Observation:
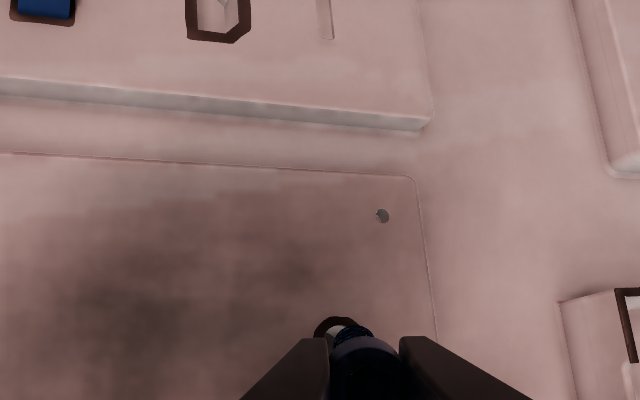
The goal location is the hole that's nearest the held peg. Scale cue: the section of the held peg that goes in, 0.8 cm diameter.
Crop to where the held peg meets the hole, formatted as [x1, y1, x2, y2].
[270, 150, 520, 400]
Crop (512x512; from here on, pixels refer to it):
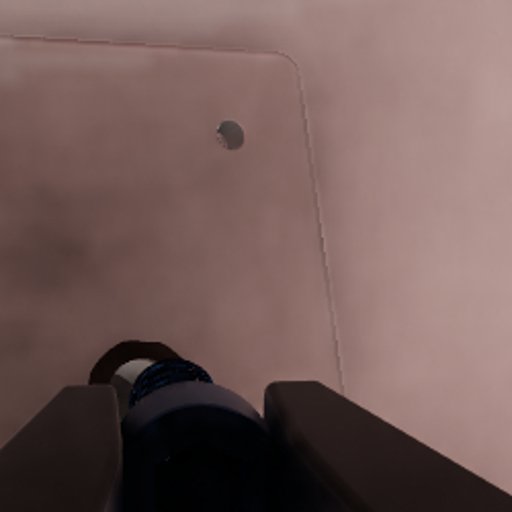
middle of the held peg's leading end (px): (173, 401)
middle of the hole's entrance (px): (145, 402)
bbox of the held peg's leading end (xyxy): [128, 356, 218, 446]
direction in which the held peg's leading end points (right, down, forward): [-0.02, -0.02, 1.00]
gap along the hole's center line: 16.0 mm
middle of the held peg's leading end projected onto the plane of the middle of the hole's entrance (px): (103, 421)

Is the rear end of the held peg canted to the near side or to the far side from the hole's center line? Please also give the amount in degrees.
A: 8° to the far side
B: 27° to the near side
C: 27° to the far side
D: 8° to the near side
B

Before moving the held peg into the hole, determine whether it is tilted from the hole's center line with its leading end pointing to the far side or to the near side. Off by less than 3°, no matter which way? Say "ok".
far side

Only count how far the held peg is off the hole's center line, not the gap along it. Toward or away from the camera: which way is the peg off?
Toward the camera
